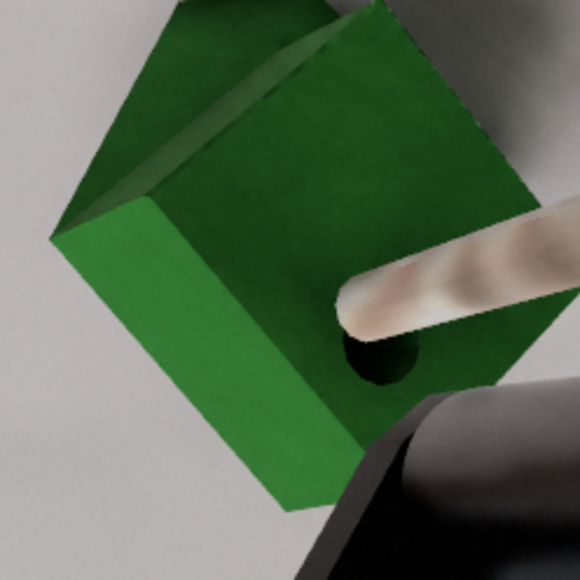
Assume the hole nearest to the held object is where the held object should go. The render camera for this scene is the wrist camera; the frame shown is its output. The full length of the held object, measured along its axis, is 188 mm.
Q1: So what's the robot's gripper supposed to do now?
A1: Shift the held object 0.0048 m down in the image and 0.0041 m away from the camera. Then push it straight in.
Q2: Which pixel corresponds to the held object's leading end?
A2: (366, 308)
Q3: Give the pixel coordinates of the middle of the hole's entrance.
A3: (381, 342)
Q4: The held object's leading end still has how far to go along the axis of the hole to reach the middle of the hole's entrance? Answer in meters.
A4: 0.0058 m
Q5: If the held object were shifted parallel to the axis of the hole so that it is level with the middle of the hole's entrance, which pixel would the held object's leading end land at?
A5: (344, 315)
